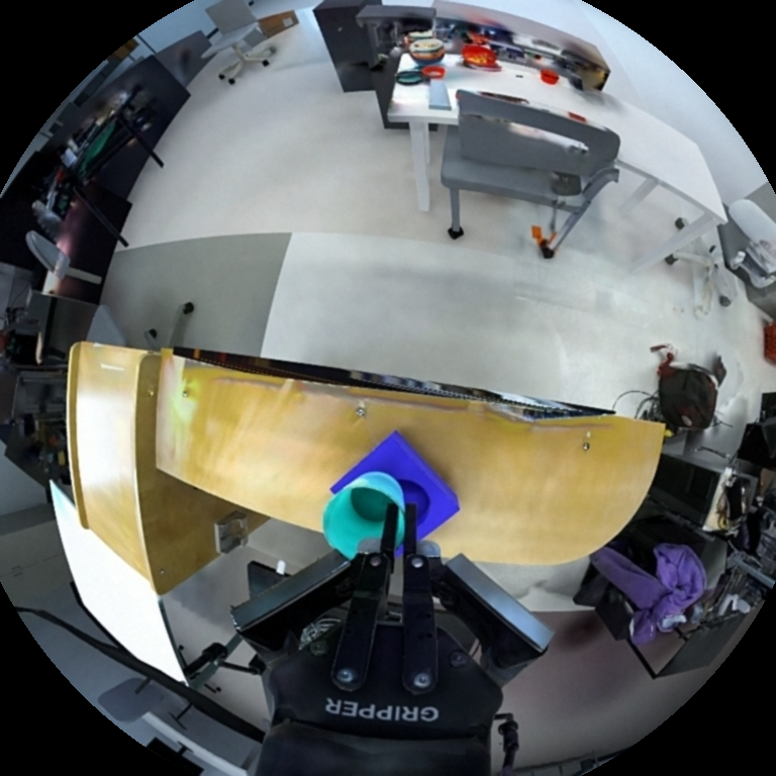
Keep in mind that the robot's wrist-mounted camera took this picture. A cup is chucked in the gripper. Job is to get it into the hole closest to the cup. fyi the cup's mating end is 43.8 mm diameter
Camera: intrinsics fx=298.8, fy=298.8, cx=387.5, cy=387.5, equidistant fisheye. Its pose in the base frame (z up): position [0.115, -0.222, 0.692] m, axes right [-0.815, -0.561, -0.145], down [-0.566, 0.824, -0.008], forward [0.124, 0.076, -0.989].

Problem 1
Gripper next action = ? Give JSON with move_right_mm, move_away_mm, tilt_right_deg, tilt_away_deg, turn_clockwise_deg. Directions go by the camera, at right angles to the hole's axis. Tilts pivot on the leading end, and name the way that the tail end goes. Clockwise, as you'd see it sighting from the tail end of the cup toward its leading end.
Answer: {"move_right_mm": 21.7, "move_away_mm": 5.4, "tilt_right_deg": 0, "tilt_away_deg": 7, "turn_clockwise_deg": 0}

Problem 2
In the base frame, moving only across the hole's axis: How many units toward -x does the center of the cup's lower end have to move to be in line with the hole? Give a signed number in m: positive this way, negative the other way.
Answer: 0.0223

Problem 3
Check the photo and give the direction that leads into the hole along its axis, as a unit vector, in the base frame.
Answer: [0.00, 0.00, -1.00]

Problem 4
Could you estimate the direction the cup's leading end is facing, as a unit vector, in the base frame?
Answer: [-0.02, 0.12, -0.99]

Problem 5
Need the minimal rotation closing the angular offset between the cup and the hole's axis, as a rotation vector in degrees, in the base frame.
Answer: [-7, -1, 0]
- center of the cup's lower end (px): (376, 497)
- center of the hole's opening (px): (402, 505)
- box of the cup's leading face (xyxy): [349, 471, 403, 522]
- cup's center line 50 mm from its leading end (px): (365, 516)
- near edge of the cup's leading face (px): (385, 473)
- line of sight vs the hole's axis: 23°
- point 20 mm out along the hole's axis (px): (399, 515)
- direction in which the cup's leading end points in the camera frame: [0.10, 0.12, 0.99]
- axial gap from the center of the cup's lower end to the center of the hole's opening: 0.0159 m
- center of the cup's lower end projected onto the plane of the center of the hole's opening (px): (379, 490)
